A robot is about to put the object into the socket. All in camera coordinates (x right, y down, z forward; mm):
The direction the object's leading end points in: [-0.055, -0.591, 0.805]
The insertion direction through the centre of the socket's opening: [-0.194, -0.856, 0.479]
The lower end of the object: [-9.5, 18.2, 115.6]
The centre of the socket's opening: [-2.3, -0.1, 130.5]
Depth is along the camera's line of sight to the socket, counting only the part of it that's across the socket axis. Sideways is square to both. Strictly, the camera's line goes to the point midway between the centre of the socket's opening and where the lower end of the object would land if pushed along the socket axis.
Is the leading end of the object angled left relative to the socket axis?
No
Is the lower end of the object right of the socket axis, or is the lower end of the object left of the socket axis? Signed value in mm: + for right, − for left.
-11
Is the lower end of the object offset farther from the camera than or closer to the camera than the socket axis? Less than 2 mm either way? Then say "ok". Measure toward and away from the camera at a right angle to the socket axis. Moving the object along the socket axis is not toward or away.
Closer
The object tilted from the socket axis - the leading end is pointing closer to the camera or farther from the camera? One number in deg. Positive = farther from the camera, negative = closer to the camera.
25
